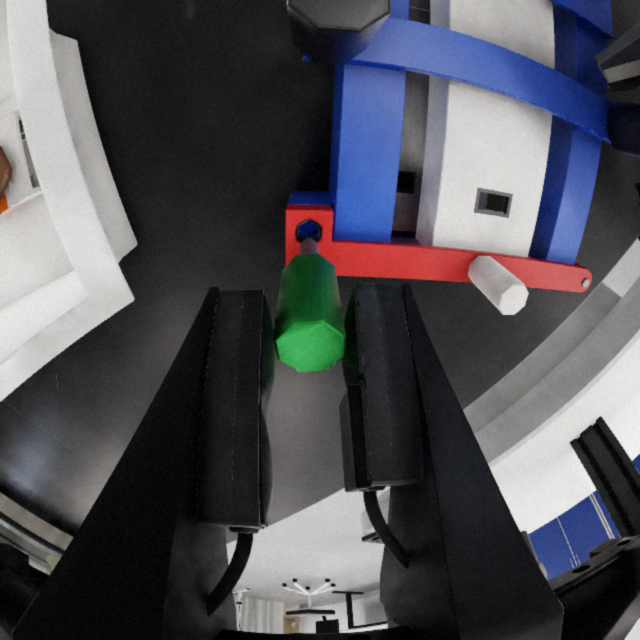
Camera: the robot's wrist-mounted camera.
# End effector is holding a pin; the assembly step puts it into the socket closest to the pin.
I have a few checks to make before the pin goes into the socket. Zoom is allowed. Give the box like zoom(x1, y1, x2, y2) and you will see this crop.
zoom(260, 200, 360, 300)
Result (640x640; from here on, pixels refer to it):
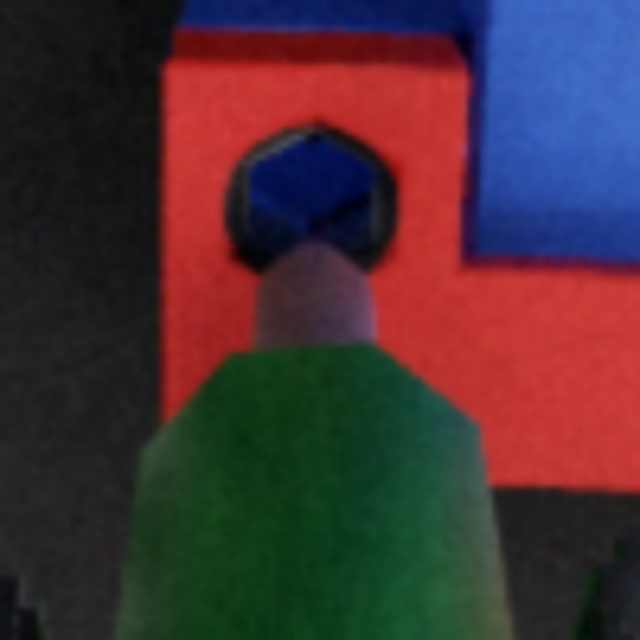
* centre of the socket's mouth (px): x=312, y=210
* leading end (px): x=313, y=265
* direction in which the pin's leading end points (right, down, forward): [-0.03, -0.60, 0.80]
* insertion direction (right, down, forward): [-0.03, -0.53, 0.85]
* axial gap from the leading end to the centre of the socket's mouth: 0.3 cm
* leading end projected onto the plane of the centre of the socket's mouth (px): x=313, y=248
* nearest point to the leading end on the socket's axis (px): x=312, y=226
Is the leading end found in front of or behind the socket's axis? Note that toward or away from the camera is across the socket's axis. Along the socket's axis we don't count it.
behind
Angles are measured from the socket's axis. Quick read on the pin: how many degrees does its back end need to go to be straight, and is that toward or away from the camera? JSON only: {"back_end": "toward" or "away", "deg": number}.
{"back_end": "toward", "deg": 5.4}
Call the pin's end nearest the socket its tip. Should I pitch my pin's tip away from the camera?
Yes.
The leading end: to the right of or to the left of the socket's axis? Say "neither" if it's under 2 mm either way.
neither
